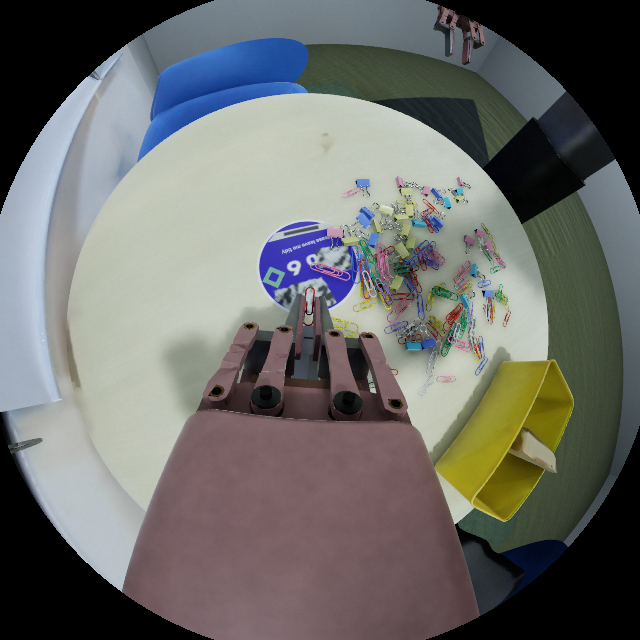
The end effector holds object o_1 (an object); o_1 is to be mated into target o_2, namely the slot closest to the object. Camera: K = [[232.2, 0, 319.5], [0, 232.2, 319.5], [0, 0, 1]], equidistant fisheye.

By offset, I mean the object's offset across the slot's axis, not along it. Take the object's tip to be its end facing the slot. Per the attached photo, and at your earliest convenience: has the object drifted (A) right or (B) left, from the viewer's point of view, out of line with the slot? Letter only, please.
B

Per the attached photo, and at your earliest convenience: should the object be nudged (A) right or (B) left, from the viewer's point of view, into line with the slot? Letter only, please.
A

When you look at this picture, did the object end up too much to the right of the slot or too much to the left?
left
